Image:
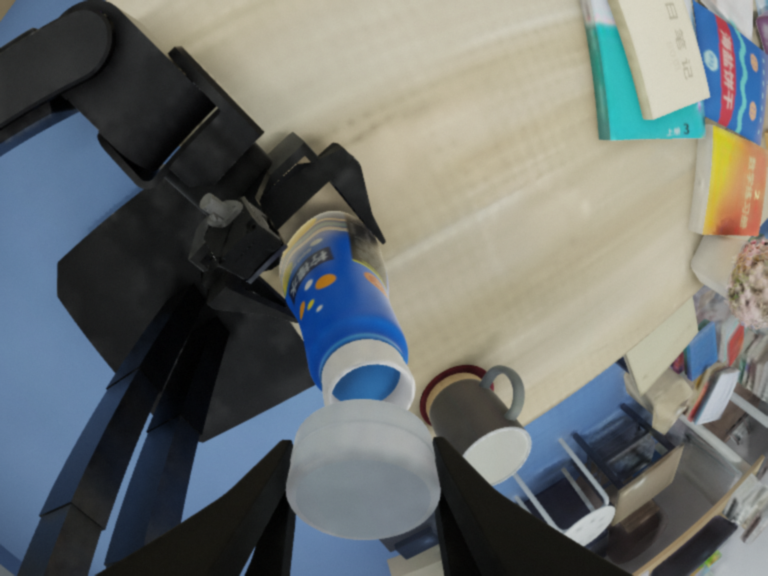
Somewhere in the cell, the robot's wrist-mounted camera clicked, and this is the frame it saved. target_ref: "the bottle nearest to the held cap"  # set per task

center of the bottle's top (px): [371, 398]
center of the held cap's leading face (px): [363, 450]
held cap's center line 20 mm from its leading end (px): [363, 503]
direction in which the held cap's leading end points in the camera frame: [-0.03, -0.37, 0.93]
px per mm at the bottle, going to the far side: 2.1
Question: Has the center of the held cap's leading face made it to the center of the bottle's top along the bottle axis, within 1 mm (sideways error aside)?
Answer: no
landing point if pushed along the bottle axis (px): [348, 390]
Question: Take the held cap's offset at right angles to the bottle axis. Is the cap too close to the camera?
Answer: Yes.
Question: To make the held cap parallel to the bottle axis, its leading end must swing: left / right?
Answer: left
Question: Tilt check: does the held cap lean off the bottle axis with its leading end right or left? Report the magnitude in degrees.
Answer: right, 10°
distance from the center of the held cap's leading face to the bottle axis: 9.9 mm
